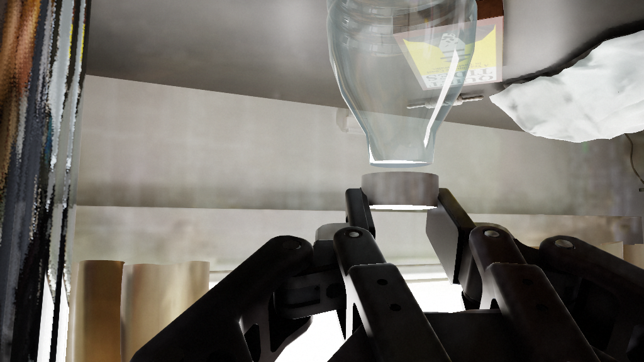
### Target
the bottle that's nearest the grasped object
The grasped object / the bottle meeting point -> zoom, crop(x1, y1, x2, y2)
crop(330, 100, 460, 230)
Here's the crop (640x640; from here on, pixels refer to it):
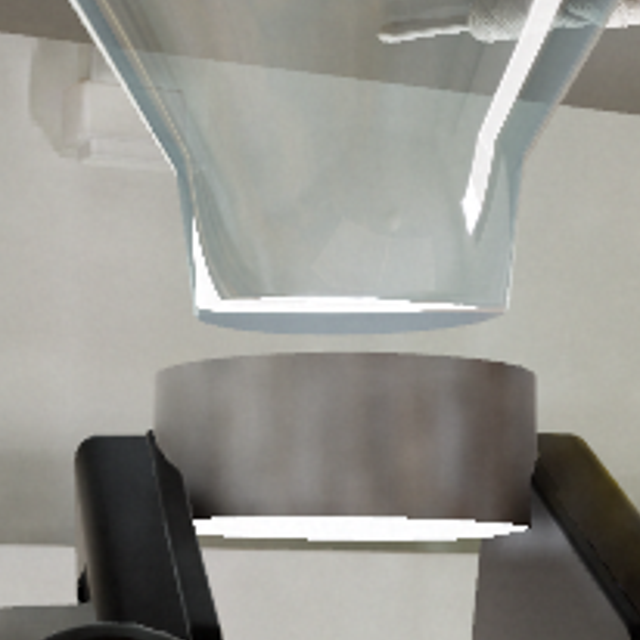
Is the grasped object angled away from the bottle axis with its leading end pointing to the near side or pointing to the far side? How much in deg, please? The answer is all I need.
0°
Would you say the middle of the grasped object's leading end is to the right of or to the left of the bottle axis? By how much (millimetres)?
Left, 0.7 mm
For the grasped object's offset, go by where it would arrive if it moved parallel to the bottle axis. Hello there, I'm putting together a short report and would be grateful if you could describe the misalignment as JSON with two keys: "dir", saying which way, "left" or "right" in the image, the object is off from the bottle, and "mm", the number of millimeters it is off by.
{"dir": "left", "mm": 0.7}
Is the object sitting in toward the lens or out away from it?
in
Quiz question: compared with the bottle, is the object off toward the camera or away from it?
Toward it
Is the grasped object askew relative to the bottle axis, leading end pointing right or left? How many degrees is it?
Right, 1°
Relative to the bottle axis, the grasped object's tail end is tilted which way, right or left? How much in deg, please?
Left, 1°
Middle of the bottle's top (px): (349, 313)
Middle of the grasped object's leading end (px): (341, 378)
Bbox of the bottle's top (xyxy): [192, 287, 510, 335]
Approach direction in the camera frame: [0.01, -0.99, 0.11]
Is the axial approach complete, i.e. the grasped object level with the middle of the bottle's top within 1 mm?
No
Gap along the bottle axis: 5.8 mm
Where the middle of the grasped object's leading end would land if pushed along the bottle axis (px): (340, 306)
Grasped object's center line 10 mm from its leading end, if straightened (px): (343, 503)
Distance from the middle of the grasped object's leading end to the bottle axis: 4.0 mm
